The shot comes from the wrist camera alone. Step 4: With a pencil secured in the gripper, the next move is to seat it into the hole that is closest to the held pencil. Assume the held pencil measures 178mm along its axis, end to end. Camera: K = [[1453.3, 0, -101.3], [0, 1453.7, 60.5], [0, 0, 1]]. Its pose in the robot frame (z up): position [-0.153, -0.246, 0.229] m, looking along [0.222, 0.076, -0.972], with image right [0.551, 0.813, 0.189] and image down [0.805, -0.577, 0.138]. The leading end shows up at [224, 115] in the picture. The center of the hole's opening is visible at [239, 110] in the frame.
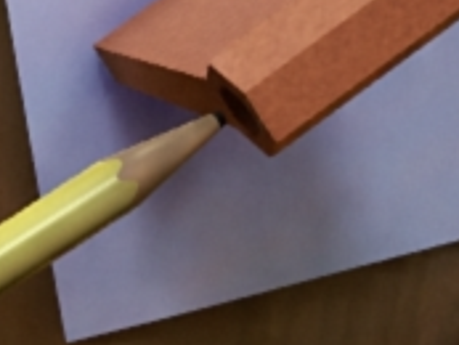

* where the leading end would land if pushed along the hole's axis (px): [236, 107]
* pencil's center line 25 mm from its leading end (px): [63, 219]
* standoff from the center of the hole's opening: 2 mm
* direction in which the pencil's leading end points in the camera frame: [0.84, -0.51, 0.19]
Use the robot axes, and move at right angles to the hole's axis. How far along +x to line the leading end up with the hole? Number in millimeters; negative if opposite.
1
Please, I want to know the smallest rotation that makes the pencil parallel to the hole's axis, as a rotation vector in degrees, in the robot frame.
[5, 0, 5]
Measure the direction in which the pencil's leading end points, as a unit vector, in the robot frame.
[0.10, 0.99, -0.10]
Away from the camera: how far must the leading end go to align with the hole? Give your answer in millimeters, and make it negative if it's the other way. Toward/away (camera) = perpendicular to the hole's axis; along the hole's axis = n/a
0
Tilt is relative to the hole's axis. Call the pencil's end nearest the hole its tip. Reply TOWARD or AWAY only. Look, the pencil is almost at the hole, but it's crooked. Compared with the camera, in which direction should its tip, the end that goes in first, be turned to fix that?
TOWARD
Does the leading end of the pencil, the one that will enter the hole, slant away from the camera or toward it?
away
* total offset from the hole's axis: 1 mm
